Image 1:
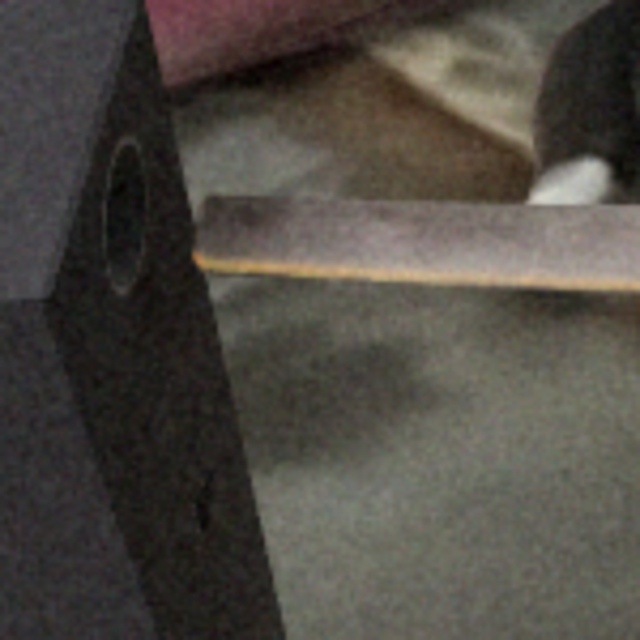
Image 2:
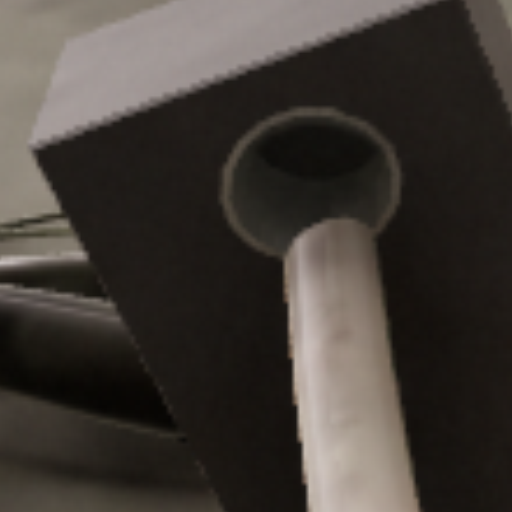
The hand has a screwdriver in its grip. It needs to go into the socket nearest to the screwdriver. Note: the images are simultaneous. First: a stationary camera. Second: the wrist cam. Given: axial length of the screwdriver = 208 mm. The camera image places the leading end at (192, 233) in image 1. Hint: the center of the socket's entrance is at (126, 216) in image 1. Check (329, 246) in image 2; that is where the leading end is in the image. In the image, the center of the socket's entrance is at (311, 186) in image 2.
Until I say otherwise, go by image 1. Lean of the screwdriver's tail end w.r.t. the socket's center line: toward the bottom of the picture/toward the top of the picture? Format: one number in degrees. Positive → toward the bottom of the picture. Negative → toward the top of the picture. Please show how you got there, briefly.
Leading end at (192, 233)
10 mm back along its center line: (359, 241)
If it were straight, that would be at (359, 226)
The difference has a component of 15.7 px toward the bottom of the picture
At about 17.77 px/mm, that's 15.7 / 17.77 = 0.9 mm
Its tail end leans asin(0.9 / 10) = 5° that way, so its leading end points toward the top of the picture
=> 5
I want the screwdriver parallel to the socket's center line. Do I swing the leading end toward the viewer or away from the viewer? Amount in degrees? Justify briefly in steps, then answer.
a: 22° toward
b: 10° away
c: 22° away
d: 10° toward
If it were straight, the screwdriver would be seen about 75° from end-on
It's seen about 85° from end-on
Its tail end leans 85 - 75 = 10° away from the viewer, so its leading end points toward the viewer
=> b
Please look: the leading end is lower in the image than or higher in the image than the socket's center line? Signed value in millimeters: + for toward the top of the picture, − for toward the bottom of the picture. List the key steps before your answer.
Leading end at (192, 233), socket at (126, 216)
Gap along the axis ≈ 3.8 mm
Pushed straight in, it lands at (133, 236)
Its miss has a component of 20.3 px toward the bottom of the picture
Scale that way ≈ 17.06 px/mm
Offset = 20.3 / 17.06 = 1.2 mm
=> -1.2
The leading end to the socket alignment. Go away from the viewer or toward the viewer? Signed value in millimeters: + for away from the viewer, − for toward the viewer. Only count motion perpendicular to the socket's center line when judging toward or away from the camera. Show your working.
Image 1: leading end at (192, 233), socket at (126, 216)
Image 2: leading end at (329, 246), socket at (311, 186)
Let g be the gap along the axis, d the offset away from image 1's camera, and s the offset downward in image 1
s ≈ 1.2 mm
In image 1 it looks 4.1 mm out along the axis: 0.96 g + 0.29 d = 4.1
In image 2 it looks 1.3 mm across the axis (right is positive): 0.97 d - 0.26 s = 1.3
Solving: g = 3.8 mm, d = 1.7 mm
=> -1.7
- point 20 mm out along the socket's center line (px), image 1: (469, 199)
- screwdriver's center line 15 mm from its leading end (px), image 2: (355, 414)
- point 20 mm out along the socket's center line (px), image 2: (291, 355)
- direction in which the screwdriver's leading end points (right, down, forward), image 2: [-0.20, -0.67, 0.72]
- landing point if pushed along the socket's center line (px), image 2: (332, 217)
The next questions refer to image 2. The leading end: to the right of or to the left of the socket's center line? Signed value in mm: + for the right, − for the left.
1.3
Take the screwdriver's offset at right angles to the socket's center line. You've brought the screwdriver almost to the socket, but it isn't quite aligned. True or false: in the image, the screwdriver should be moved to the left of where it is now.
True
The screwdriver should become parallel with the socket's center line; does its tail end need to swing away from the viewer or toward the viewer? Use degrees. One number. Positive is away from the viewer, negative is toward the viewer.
-8
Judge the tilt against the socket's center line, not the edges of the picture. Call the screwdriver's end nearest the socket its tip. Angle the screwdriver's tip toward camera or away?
away
